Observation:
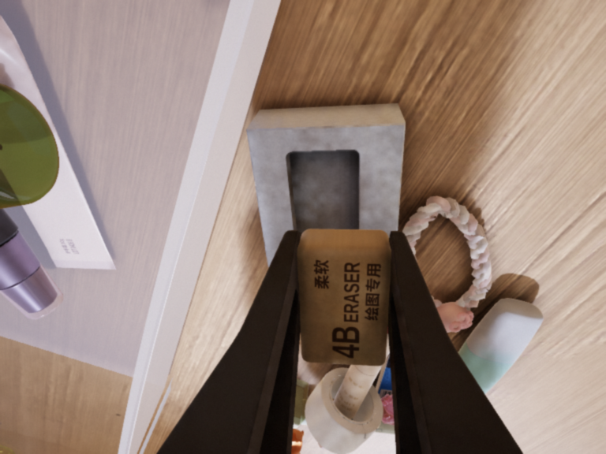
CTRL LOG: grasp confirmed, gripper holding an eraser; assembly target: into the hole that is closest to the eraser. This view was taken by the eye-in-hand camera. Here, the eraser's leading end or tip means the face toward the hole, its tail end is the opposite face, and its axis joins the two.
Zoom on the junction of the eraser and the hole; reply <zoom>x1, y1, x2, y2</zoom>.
<zoom>150, 154, 450, 454</zoom>
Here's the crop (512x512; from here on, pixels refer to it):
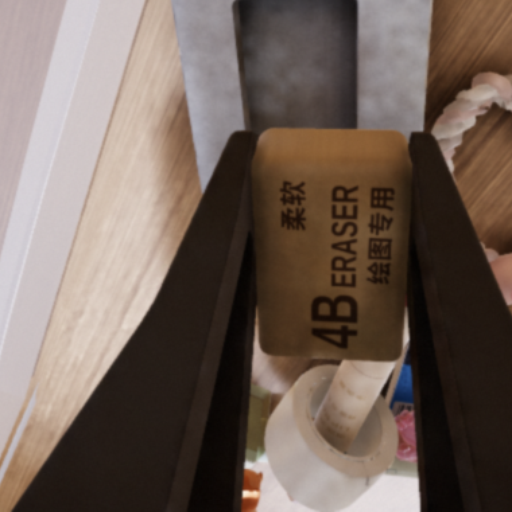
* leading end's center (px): (331, 224)
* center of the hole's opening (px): (298, 80)
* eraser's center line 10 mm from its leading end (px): (330, 256)
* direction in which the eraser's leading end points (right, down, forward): [0.12, -0.38, 0.92]
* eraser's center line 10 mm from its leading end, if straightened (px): (330, 265)
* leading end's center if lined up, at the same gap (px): (287, 181)
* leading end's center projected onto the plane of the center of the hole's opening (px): (332, 117)
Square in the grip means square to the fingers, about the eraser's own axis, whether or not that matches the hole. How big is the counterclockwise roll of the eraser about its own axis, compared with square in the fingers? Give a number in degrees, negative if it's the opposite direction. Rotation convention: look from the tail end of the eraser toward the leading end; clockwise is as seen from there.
-0.5
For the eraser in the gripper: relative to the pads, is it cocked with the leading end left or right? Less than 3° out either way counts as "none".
none
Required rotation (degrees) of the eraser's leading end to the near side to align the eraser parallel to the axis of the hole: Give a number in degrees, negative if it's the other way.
10.4
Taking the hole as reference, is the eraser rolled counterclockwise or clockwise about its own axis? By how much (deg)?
1.1° clockwise
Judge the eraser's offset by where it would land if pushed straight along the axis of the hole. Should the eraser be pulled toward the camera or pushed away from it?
pulled
